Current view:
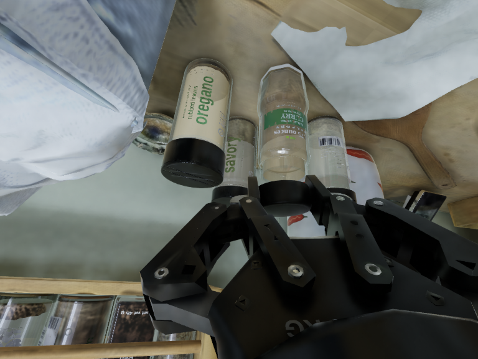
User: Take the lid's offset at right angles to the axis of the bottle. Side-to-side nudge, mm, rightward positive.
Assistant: 1.9 mm
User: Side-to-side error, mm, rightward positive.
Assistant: -1.9 mm
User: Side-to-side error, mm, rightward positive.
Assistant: -1.9 mm
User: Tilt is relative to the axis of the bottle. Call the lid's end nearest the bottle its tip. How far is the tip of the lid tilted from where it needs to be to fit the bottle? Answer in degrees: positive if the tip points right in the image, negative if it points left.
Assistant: -4°
